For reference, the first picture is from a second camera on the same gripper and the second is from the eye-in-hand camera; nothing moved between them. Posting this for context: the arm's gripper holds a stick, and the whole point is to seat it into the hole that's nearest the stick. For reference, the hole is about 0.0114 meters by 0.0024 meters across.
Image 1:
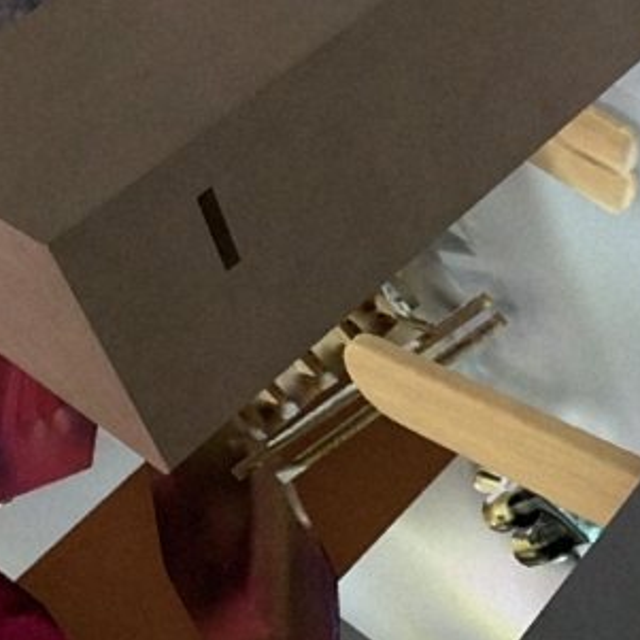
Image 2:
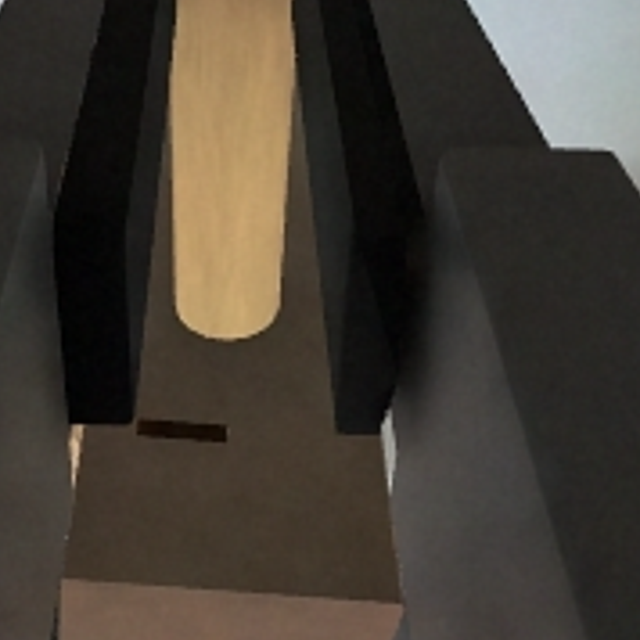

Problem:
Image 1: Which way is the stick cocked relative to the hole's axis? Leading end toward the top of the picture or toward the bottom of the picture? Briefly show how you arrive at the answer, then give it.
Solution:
Leading end at (350, 363)
30 mm back along its center line: (579, 474)
If it were straight, that would be at (582, 493)
The difference has a component of 16.3 px toward the top of the picture
At about 11.2 px/mm, that's 16.3 / 11.2 = 1.5 mm
Its back end leans asin(1.5 / 30) = 3° that way, so its leading end points toward the bottom of the picture
Final answer: Down
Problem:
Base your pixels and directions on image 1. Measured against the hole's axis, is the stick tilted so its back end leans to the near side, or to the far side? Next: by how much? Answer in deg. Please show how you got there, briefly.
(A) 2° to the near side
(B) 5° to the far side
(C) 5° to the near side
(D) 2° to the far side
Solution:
If it were straight, the stick would be seen about 53° from end-on
It's seen about 48° from end-on
Its back end leans 53 - 48 = 5° to the near side, so its leading end points to the far side
Final answer: C
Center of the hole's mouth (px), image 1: (219, 230)
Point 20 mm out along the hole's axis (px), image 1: (337, 292)
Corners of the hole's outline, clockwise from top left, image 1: (195, 197), (211, 185), (241, 260), (226, 272)
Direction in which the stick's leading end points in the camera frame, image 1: [-0.71, -0.33, 0.62]
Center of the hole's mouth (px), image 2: (182, 430)
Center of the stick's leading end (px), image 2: (226, 334)
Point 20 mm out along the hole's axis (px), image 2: (195, 329)
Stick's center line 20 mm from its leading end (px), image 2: (229, 200)
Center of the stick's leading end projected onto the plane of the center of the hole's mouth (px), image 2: (204, 470)
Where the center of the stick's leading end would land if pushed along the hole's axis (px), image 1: (195, 274)
